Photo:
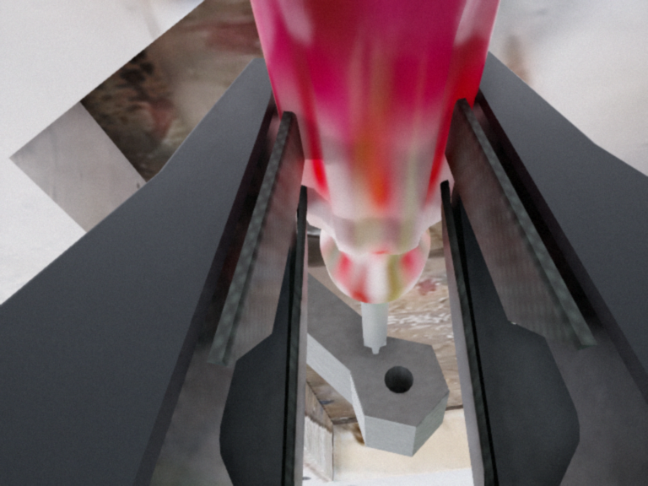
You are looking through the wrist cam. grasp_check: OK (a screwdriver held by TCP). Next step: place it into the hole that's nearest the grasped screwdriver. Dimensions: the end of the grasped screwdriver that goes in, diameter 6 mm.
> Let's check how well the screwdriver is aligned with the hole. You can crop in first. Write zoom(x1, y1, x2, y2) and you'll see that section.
zoom(310, 280, 460, 430)
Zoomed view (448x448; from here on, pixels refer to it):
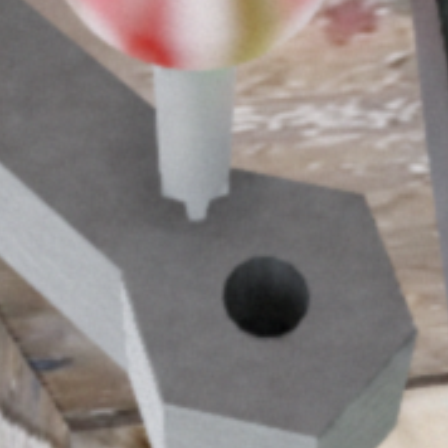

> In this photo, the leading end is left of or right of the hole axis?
Left

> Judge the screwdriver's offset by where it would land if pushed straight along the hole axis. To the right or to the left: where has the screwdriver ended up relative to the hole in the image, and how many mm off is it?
To the left, 6.5 mm

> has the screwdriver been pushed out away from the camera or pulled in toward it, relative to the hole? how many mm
pushed out away from the camera, 8.6 mm

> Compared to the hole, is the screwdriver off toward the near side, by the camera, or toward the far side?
Toward the far side, 8.6 mm.

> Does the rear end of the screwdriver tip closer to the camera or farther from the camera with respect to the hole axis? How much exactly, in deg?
Closer, 11°

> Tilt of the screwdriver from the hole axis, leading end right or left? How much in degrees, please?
Left, 1°
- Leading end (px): [195, 196]
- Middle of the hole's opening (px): [266, 296]
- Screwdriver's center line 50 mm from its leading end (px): [195, 40]
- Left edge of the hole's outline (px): [222, 295]
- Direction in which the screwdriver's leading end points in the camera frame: [0.06, 0.34, 0.94]
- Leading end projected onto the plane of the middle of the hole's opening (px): [195, 203]
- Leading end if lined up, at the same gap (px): [266, 290]
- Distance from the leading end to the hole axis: 10.8 mm
